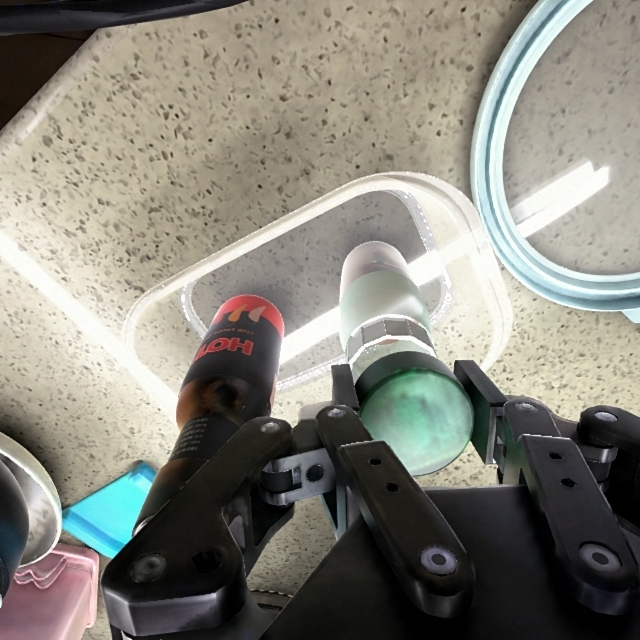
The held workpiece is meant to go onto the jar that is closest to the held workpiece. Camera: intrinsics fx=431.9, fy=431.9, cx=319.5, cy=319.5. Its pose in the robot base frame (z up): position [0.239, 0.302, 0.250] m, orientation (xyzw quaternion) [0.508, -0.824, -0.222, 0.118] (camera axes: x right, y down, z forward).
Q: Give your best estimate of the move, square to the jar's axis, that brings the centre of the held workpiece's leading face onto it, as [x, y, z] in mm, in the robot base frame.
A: [7.6, 0.5, 0.0]
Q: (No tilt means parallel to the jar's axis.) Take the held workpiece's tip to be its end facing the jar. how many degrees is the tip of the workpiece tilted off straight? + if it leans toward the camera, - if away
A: -11°
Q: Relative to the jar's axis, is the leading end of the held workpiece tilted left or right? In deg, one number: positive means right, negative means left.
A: -5
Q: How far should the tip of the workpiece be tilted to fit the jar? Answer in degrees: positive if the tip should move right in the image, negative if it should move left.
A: +5°
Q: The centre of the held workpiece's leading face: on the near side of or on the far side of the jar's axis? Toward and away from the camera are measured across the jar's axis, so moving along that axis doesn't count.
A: far side
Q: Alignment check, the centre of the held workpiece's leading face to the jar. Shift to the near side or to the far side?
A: near side
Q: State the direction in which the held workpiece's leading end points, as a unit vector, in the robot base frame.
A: [-0.17, 0.13, -0.98]
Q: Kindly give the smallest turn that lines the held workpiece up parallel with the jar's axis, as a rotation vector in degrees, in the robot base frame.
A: [-8, -10, 0]
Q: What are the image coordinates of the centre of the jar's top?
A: (393, 375)
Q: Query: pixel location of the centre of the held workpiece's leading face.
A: (404, 402)
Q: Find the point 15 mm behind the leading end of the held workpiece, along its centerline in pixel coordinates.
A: (413, 423)
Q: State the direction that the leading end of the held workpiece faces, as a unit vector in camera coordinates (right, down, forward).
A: [-0.01, -0.29, 0.96]
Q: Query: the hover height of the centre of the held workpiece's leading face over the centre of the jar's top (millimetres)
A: 8 mm
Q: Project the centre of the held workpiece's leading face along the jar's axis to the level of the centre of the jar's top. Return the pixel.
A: (401, 388)
